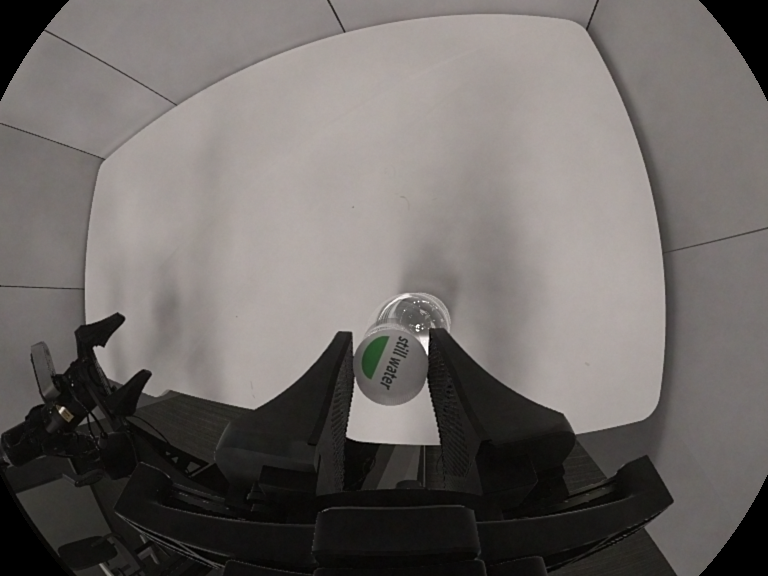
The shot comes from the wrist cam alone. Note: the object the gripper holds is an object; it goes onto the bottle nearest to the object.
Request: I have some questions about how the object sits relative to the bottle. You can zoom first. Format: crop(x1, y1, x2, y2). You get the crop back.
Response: crop(330, 300, 460, 430)
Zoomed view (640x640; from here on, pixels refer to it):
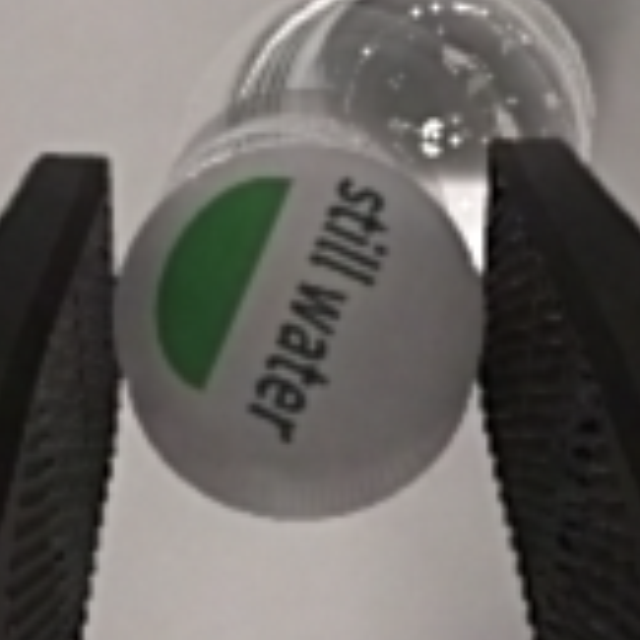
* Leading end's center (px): [300, 353]
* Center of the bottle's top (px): [264, 268]
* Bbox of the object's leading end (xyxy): [125, 198, 476, 521]
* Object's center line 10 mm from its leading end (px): [298, 310]
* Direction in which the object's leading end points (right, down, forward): [0.04, 0.60, 0.80]
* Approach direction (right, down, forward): [0.23, 0.03, 0.97]
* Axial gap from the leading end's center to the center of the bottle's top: 0.011 m
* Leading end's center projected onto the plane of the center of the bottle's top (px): [323, 324]
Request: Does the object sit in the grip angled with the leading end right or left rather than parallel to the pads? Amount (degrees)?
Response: 0 deg
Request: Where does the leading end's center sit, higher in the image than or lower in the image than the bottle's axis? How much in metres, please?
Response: Lower, 0.005 m
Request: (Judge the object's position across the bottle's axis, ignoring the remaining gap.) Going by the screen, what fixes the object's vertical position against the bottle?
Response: Bring it higher
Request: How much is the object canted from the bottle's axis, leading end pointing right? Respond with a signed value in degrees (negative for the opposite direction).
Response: -9
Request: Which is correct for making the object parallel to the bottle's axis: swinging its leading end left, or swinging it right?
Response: Right
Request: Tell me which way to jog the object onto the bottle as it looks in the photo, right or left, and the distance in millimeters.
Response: Left, 6 millimeters
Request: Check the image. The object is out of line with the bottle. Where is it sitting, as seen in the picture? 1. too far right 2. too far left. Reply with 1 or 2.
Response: 1
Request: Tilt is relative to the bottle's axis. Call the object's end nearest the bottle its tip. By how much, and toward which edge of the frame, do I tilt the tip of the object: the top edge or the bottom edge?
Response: 36° toward the top edge
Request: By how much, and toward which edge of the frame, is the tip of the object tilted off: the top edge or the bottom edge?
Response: 36° toward the bottom edge
